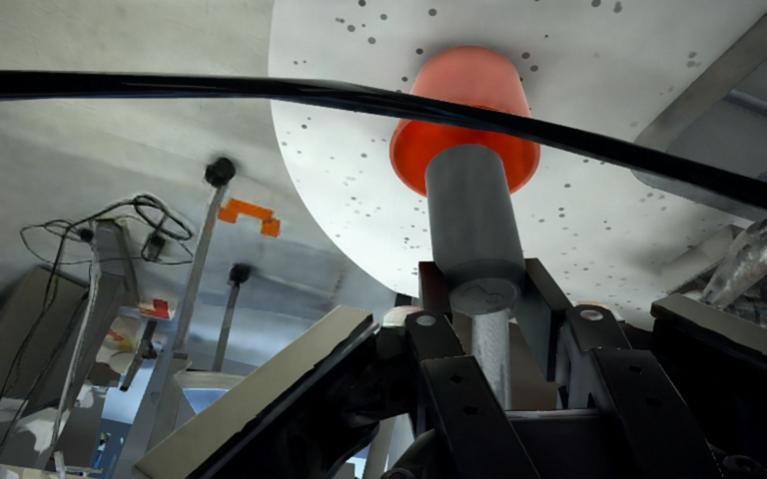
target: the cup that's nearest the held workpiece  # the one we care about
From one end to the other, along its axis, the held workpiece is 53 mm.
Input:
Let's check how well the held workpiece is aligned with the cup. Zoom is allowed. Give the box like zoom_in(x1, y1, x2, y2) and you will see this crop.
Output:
zoom_in(270, 10, 600, 340)
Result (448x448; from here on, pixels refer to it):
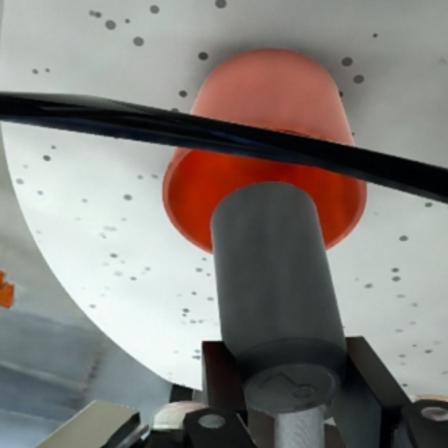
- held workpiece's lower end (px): [262, 215]
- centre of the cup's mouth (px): [261, 202]
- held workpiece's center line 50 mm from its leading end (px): [287, 377]
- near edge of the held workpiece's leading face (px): [264, 177]
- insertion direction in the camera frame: [0.13, -0.82, 0.56]
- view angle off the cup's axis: 46°
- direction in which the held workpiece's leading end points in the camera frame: [-0.02, -0.80, 0.59]
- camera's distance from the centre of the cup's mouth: 20.6 cm
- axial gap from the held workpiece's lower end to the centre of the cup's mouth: 12 mm
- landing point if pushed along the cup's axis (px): [264, 182]

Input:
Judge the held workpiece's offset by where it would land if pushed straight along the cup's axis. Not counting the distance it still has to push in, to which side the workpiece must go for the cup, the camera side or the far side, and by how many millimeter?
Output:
To the far side, 8 mm.

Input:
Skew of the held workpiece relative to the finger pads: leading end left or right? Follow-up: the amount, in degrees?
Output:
0°

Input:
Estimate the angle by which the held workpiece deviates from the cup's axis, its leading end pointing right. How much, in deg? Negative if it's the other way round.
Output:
-9

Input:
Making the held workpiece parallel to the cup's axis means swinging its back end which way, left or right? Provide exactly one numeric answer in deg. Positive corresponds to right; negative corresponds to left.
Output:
-9

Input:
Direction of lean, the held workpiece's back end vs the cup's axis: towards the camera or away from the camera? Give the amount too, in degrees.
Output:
towards, 1°

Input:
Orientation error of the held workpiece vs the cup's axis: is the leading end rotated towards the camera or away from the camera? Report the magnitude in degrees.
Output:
away, 1°
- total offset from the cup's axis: 8 mm
